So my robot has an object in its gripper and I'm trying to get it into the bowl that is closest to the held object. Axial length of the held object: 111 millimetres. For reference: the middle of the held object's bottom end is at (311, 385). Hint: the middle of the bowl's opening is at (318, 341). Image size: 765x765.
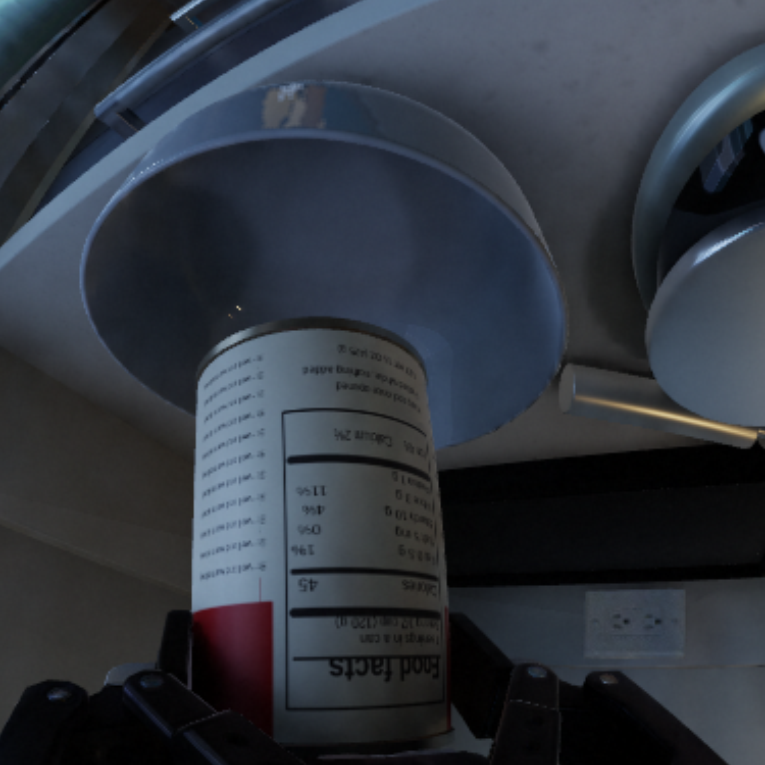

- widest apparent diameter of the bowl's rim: 475 px
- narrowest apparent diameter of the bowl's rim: 309 px
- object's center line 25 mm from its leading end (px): (314, 454)
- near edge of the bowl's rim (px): (344, 138)
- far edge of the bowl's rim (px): (302, 449)
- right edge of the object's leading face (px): (422, 387)
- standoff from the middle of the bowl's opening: 24.6 mm
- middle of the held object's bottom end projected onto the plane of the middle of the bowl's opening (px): (319, 329)
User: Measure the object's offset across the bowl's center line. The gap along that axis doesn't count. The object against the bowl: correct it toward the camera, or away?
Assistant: away
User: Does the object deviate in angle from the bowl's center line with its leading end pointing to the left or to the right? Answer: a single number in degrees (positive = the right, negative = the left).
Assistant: -10
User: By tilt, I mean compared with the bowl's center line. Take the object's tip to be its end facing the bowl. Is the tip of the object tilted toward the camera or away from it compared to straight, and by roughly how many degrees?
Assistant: Toward the camera, 4°
